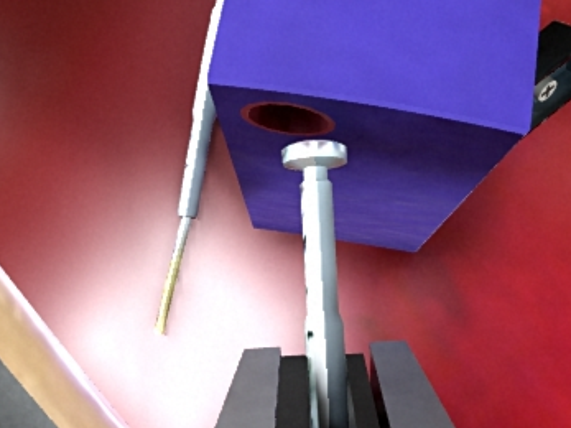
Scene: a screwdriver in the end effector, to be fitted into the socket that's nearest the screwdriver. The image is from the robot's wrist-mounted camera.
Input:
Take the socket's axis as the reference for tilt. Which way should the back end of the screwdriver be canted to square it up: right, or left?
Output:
It should be canted left.
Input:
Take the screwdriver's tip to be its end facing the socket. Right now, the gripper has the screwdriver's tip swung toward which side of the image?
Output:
Left
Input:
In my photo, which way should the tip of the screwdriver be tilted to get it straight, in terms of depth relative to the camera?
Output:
Away from the camera
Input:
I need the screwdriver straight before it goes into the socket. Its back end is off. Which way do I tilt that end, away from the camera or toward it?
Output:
Toward the camera.
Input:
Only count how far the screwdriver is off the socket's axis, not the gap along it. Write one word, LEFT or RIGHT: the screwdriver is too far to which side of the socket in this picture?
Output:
RIGHT
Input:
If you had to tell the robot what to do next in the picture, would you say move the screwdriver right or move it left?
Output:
I'd say move it left.
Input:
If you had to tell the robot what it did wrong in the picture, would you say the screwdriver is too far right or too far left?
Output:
I'd say it's too far right.
